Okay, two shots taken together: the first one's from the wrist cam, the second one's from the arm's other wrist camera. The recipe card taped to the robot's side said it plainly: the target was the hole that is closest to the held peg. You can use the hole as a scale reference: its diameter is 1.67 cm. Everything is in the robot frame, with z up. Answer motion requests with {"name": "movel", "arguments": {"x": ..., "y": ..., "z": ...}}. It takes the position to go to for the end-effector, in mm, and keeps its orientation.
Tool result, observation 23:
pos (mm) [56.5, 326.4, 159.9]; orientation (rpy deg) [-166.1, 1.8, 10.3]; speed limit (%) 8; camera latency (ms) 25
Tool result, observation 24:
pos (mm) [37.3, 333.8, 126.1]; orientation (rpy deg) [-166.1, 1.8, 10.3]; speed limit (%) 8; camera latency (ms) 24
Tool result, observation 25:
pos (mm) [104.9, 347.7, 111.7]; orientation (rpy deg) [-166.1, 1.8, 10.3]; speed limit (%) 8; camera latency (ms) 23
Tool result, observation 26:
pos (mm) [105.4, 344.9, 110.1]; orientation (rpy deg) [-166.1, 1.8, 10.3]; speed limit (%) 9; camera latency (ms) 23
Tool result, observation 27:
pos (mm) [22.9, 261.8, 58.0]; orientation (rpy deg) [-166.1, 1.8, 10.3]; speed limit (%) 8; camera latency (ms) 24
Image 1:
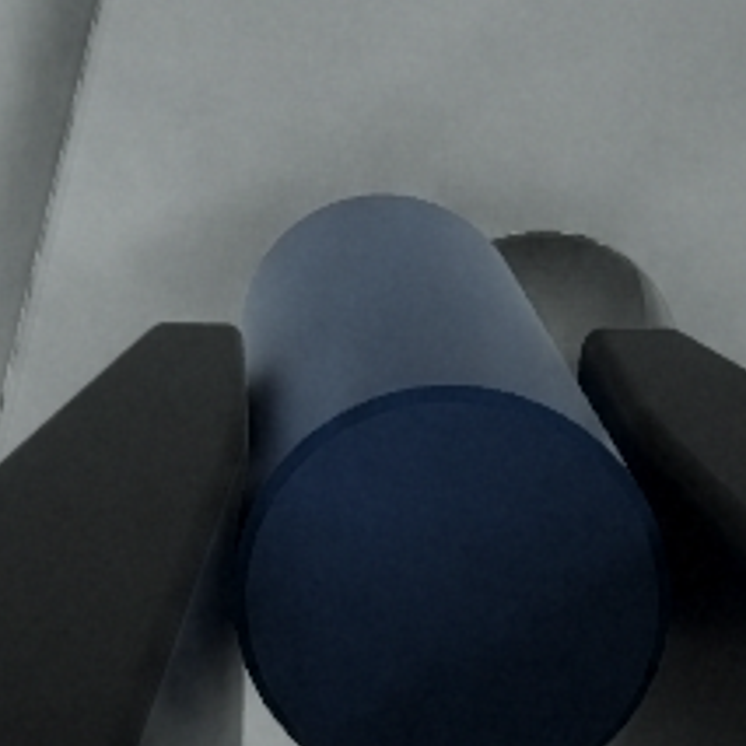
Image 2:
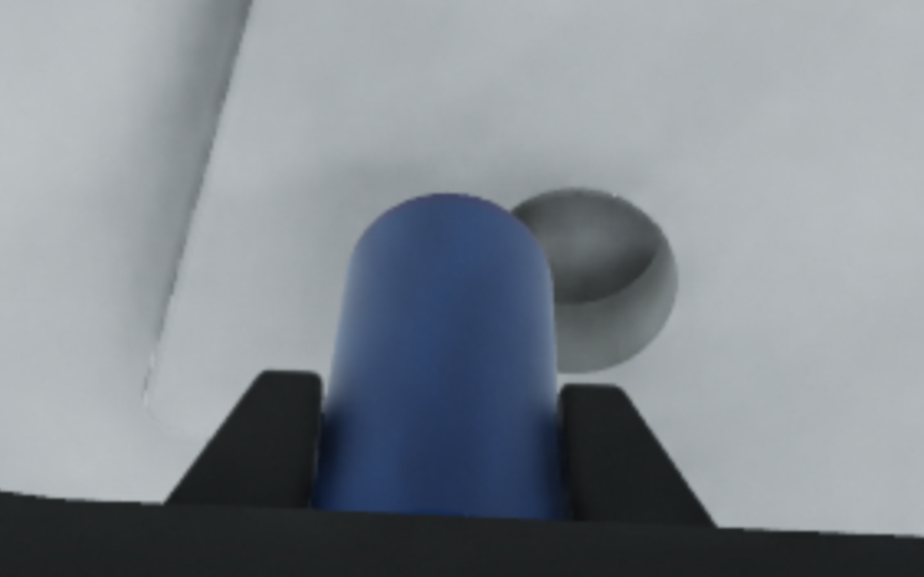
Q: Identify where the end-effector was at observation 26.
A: [105.4, 344.9, 110.1]
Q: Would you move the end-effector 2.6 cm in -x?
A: {"name": "movel", "arguments": {"x": -3.1, "y": 261.8, "z": 58.0}}
